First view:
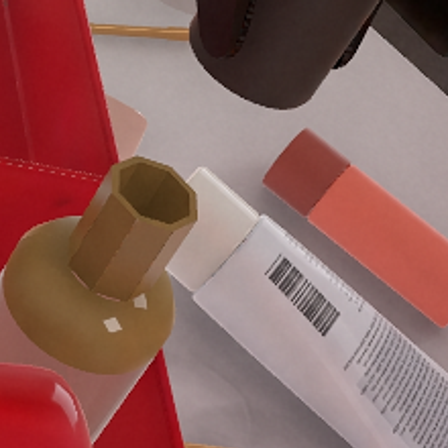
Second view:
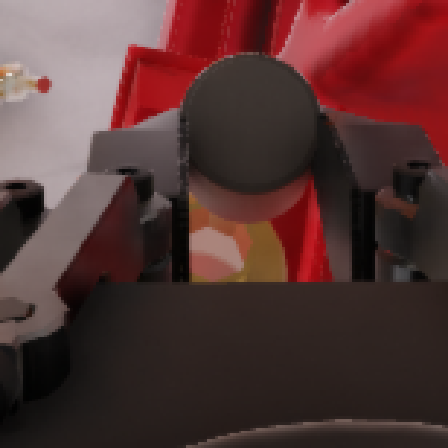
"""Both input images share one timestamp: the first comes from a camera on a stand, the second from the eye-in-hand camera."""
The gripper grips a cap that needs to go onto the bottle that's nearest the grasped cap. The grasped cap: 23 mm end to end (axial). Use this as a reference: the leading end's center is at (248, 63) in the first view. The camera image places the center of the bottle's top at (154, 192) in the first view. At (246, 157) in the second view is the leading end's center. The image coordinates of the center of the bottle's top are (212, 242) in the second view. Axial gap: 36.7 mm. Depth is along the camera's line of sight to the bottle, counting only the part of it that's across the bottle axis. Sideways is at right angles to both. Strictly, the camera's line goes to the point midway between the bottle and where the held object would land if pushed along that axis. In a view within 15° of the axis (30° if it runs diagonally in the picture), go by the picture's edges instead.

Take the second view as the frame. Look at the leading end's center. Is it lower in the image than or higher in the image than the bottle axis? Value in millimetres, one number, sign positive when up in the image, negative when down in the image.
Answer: 6.0

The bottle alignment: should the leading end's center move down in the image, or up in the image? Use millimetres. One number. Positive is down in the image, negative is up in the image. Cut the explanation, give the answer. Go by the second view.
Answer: 6.0

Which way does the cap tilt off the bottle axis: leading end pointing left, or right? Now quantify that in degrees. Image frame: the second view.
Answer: Right, 2 degrees

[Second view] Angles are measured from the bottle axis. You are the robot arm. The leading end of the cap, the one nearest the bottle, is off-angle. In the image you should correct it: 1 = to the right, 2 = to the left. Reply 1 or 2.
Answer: 2
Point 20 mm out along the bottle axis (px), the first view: (205, 111)
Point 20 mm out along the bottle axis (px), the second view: (219, 217)
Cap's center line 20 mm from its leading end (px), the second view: (250, 126)
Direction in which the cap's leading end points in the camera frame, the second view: [0.01, 0.44, 0.90]
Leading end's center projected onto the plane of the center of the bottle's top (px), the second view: (231, 210)
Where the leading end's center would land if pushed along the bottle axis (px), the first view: (149, 218)

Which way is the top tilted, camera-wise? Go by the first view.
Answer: Away from the camera.
